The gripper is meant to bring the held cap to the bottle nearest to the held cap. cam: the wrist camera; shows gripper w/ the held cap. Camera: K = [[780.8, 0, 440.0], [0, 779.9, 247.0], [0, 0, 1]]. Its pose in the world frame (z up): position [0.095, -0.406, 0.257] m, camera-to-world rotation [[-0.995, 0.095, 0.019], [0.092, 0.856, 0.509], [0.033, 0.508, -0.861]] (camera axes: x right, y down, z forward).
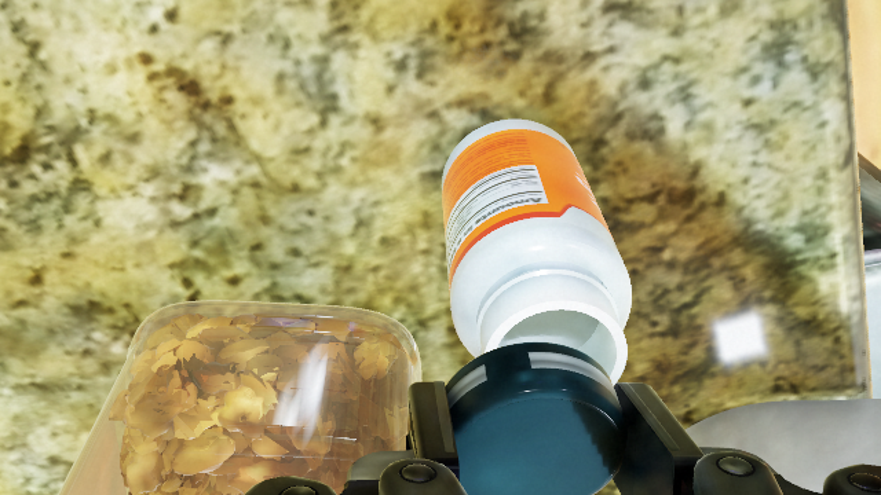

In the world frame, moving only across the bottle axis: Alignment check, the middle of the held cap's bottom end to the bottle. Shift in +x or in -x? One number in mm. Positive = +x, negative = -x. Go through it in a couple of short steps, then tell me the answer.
Move right ≈ 9.1 mm, along [-0.99, -0.14, 0.00]
Move away from the camera ≈ 9.6 mm, along [-0.14, 0.99, 0.00]
x: 9.1 × -0.99 + 9.6 × -0.14 = -10.4 mm
Answer: -10.4
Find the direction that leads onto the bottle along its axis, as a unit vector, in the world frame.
[0.00, 0.00, -1.00]
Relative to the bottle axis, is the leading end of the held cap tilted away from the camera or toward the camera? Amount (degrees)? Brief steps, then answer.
Leading end at [525, 408]
10 mm back along its center line: [532, 443]
If it were straight, that would be at [532, 441]
The difference has a component of 2.4 px away from the camera
At about 3.51 px/mm, that's 2.4 / 3.51 = 0.7 mm
Its rear end leans asin(0.7 / 10) = 4° that way, so its leading end points toward the camera
Answer: toward, 4 degrees
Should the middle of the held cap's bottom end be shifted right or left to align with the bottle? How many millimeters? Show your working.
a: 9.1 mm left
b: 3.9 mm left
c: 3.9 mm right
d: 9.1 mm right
Leading end at [525, 408], bottle at [555, 360]
Gap along the axis ≈ 25.3 mm
Pushed straight on, it lands at [512, 337]
Its miss has a component of 36.6 px left
Scale that way ≈ 4.04 px/mm
Offset = 36.6 / 4.04 = 9.1 mm
Answer: d
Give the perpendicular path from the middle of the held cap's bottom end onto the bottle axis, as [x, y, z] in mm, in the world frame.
[-10.3, 8.3, 0.0]
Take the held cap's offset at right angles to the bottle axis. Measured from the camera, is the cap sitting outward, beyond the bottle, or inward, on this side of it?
Inward
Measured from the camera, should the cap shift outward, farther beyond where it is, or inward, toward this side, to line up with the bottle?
Outward
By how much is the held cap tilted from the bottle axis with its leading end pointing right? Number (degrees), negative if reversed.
-1
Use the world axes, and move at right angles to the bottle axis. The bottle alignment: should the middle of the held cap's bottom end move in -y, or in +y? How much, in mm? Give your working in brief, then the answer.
Move right ≈ 9.1 mm, along [-0.99, -0.14, 0.00]
Move away from the camera ≈ 9.6 mm, along [-0.14, 0.99, 0.00]
y: 9.1 × -0.14 + 9.6 × 0.99 = 8.2 mm
Answer: +y, 8.2 mm
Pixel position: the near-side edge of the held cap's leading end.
[510, 343]
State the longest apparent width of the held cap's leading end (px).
178 px
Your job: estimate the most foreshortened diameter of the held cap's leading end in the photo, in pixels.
125 px
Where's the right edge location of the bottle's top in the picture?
[627, 345]
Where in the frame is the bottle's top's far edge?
[566, 412]
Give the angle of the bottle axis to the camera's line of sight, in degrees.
40 degrees
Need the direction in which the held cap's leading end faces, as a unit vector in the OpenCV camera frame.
[-0.06, -0.56, 0.83]
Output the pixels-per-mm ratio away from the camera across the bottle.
3.1
